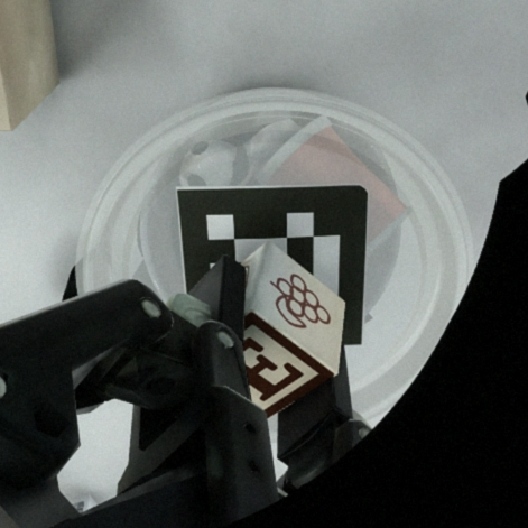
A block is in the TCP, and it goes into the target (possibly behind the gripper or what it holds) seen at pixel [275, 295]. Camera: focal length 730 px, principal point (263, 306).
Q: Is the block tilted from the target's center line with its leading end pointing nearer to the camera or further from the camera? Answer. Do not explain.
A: nearer

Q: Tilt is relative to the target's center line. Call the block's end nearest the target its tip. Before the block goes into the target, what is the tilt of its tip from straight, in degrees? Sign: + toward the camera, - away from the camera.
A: +10.3°

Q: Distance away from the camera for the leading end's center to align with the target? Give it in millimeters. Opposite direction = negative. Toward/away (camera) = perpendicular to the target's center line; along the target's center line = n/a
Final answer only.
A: 4.5

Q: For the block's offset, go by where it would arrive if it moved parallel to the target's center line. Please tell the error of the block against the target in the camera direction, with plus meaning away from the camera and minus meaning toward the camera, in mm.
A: -4.5 mm

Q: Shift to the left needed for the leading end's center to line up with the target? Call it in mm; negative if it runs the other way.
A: -0.7

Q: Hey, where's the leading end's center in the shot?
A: (273, 297)

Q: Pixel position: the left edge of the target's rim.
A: (96, 305)

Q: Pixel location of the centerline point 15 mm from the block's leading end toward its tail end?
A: (265, 332)

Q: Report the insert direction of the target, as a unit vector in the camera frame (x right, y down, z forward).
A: [-0.01, -0.50, 0.87]

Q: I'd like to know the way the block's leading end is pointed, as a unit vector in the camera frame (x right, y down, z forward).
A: [0.15, -0.64, 0.75]

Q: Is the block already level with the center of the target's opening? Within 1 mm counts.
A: no

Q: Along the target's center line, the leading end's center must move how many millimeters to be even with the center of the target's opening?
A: 9.1 mm

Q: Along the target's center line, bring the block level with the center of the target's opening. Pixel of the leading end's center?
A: (272, 282)
